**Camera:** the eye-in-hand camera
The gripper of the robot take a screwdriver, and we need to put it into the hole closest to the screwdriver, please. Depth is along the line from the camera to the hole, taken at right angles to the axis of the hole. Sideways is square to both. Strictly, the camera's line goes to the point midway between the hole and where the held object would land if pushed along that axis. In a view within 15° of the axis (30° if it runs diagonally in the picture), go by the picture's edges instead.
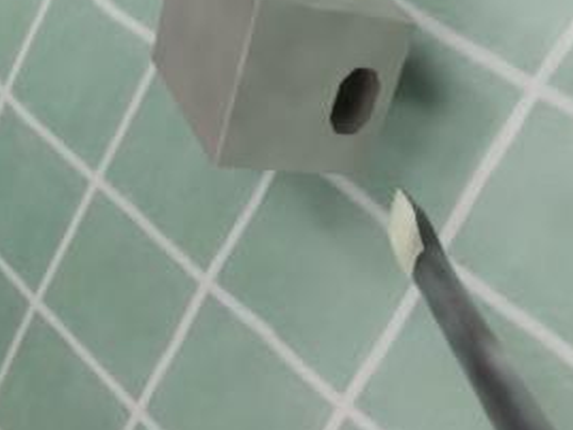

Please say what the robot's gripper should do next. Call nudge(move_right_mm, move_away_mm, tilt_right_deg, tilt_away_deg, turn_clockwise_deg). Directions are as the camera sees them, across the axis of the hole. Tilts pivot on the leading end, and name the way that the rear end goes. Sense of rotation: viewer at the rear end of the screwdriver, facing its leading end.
nudge(6.5, -6.5, 2, 21, 0)
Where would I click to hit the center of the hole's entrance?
(355, 102)
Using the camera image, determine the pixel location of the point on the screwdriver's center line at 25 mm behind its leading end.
(428, 265)
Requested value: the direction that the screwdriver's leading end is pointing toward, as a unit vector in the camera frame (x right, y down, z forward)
[-0.16, -0.36, 0.92]
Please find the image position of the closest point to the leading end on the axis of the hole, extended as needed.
(406, 160)
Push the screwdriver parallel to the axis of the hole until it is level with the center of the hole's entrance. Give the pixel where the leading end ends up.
(345, 147)
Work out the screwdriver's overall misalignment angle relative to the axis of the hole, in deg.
21
